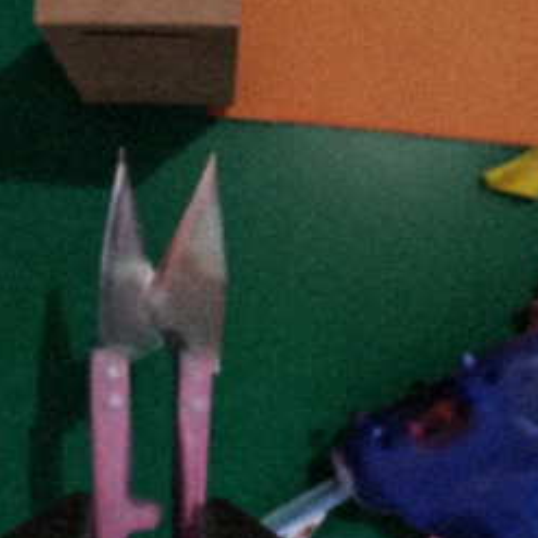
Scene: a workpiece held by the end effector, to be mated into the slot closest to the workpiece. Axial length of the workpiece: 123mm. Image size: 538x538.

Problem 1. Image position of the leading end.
(167, 149)
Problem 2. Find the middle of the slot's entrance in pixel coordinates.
(142, 33)
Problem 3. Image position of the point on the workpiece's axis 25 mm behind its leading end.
(163, 267)
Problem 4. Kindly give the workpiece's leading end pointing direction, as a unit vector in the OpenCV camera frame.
[0.03, -1.00, 0.05]
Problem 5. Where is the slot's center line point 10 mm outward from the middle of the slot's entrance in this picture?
(140, 77)
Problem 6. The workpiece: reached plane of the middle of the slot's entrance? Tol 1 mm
no
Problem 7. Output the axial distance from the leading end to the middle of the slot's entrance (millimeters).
25.9
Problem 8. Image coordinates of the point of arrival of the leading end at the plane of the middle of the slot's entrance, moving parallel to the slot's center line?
(173, 32)
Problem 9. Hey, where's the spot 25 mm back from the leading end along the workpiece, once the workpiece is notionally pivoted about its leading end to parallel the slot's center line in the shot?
(163, 267)
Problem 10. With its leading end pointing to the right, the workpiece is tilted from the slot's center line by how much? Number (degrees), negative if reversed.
-0.3
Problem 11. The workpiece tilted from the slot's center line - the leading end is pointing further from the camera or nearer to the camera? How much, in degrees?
0.2 degrees nearer
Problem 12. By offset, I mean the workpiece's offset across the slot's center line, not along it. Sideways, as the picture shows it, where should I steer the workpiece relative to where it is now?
Further left
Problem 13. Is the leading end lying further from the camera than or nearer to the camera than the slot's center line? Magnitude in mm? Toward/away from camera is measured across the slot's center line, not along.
1.6 mm nearer
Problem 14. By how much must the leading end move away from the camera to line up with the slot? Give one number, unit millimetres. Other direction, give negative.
1.6
